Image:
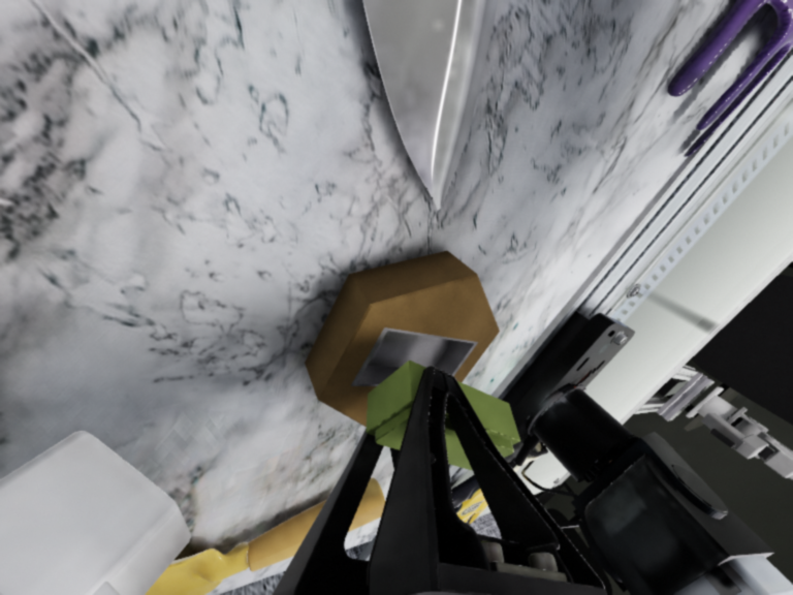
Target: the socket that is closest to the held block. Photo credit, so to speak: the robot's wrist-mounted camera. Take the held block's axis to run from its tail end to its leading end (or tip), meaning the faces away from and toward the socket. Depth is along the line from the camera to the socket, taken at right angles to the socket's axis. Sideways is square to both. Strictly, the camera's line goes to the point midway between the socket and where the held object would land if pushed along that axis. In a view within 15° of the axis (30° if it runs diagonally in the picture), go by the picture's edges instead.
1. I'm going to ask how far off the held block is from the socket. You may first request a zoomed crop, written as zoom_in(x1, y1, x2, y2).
zoom_in(310, 220, 600, 510)
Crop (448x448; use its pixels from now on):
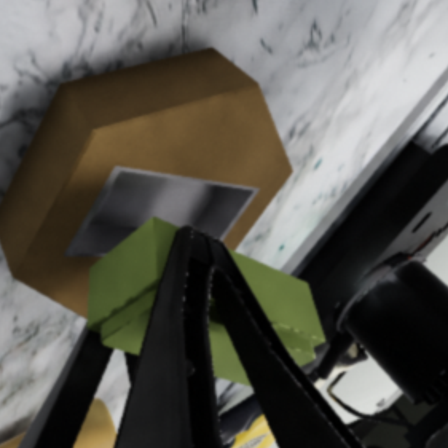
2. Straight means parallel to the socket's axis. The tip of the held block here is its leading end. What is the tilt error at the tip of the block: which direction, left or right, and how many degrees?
Right, 24.9°
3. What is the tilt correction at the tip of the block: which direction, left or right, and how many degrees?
Left, 24.9°
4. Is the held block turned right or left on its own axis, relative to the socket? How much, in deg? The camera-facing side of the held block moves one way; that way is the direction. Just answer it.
3.5° right
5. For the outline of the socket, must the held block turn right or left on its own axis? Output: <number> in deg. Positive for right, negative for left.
-3.5
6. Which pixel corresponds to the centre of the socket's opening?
(170, 219)
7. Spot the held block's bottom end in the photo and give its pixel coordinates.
(201, 275)
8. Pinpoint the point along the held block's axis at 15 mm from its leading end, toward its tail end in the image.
(208, 322)
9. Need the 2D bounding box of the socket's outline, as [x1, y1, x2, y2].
[71, 170, 254, 255]
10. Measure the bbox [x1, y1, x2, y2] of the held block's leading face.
[88, 215, 308, 320]
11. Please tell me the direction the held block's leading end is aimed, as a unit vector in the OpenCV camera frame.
[-0.03, -0.68, 0.74]
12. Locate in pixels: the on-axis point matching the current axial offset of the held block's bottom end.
(208, 270)
